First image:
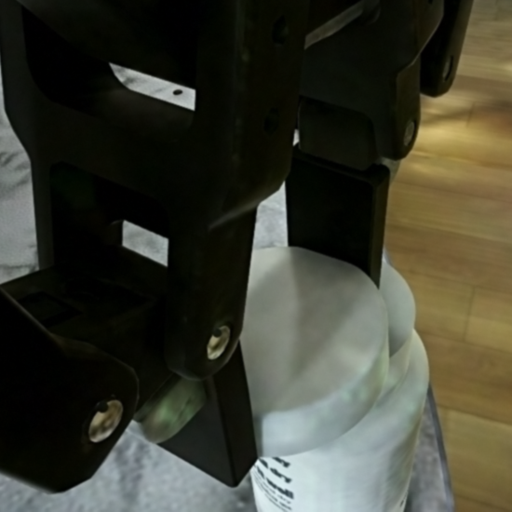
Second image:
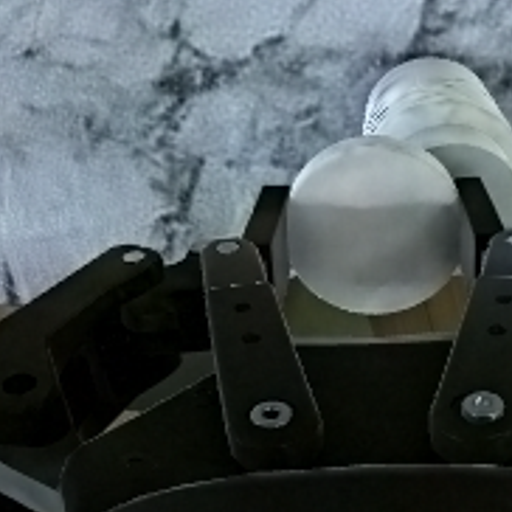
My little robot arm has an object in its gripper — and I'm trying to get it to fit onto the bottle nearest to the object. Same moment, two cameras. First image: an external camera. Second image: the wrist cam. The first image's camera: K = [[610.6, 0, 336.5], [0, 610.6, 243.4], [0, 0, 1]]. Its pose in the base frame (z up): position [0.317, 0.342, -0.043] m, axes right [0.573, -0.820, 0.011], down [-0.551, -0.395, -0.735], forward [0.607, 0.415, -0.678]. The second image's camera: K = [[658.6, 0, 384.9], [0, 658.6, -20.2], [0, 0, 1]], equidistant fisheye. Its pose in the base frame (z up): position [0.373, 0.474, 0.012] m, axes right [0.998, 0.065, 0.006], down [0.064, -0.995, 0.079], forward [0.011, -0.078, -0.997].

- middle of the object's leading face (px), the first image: (280, 359)
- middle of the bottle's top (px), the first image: (331, 304)
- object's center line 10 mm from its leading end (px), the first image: (274, 328)
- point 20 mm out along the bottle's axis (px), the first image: (331, 243)
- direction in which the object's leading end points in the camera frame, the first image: [0.06, 0.76, 0.64]
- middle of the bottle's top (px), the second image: (452, 213)
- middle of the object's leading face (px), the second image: (374, 218)
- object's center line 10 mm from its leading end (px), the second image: (374, 231)
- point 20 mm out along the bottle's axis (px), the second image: (460, 246)
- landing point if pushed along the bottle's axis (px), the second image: (374, 214)
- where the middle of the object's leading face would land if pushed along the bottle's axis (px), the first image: (280, 367)
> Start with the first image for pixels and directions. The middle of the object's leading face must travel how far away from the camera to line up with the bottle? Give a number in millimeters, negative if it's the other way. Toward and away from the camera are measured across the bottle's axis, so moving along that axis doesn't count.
18
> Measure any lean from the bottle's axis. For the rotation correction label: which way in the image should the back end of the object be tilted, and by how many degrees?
Right, 4°
